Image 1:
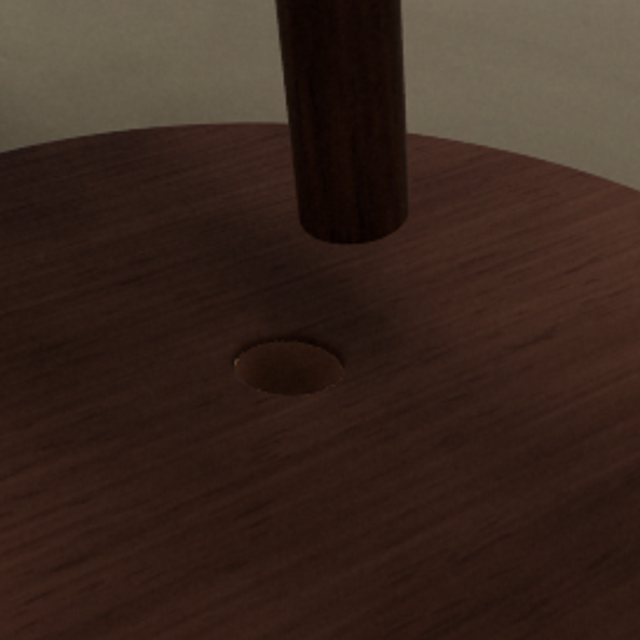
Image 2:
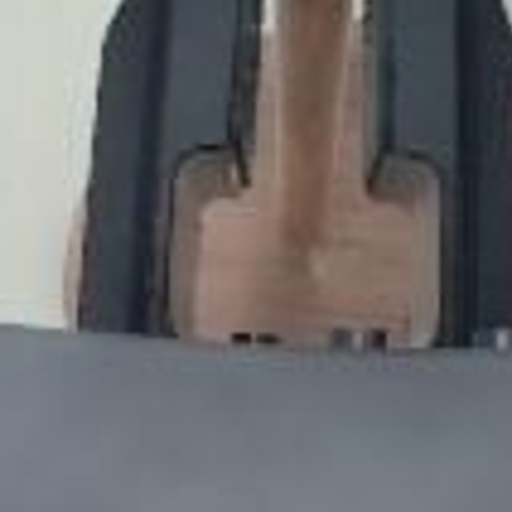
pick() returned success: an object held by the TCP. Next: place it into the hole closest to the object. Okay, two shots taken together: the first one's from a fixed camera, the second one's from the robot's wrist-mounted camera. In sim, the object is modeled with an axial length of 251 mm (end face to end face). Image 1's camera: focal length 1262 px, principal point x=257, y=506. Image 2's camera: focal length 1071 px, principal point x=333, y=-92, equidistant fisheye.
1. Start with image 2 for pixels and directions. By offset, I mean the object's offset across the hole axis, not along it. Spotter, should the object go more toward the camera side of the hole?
Yes
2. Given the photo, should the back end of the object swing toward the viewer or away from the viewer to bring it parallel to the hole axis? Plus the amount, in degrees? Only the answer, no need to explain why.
5.9 degrees away
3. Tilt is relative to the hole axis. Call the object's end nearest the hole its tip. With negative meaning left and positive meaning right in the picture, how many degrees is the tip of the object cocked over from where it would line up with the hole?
-6.8°
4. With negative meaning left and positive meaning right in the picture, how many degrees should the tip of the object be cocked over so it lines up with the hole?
6.8°
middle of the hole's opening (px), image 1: x=288, y=362
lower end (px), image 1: x=354, y=218
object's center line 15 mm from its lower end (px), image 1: x=344, y=85
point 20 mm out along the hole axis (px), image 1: x=295, y=200
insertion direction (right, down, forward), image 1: [-0.02, 0.78, 0.62]
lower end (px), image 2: x=303, y=226
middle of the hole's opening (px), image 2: x=335, y=260
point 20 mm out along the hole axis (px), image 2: x=326, y=234
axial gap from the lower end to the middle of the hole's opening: 17.1 mm
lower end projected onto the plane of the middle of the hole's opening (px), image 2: x=311, y=249
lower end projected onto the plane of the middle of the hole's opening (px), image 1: x=344, y=353
